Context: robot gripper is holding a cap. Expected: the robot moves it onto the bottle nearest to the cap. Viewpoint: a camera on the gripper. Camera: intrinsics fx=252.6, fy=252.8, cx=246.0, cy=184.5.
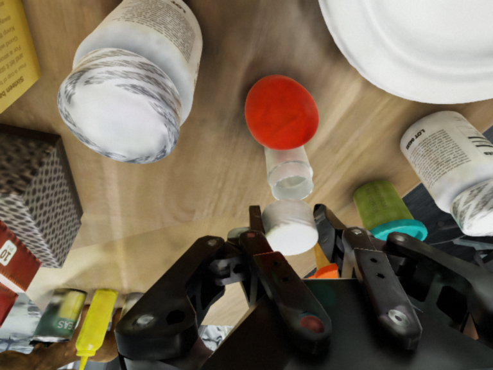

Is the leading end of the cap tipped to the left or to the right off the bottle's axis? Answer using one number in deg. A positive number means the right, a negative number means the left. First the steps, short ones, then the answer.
Leading end at (286, 215)
20 mm back along its center line: (291, 241)
If it were straight, that would be at (291, 243)
The difference has a component of 1.0 px to the right
At about 1.7 px/mm, that's 1.0 / 1.7 = 0.6 mm
Its rear end leans asin(0.6 / 20) = 2° that way, so its leading end points to the left
Answer: -2

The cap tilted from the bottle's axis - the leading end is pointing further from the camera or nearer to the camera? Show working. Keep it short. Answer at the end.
If it were straight, the cap would be seen about 57° from end-on
It's seen about 51° from end-on
Its rear end leans 57 - 51 = 6° nearer to the camera, so its leading end points further from the camera
Answer: Further

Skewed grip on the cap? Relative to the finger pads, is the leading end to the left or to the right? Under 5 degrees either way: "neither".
neither

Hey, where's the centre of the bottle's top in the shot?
(292, 189)

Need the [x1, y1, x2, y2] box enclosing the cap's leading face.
[261, 198, 311, 231]

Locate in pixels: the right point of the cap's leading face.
(312, 211)

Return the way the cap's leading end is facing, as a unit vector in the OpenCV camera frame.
[-0.04, -0.68, 0.73]

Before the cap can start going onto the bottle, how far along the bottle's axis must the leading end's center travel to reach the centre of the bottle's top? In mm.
21.4 mm

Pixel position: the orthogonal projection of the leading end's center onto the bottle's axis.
(297, 215)

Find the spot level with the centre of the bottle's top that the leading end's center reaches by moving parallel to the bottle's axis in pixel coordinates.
(282, 190)
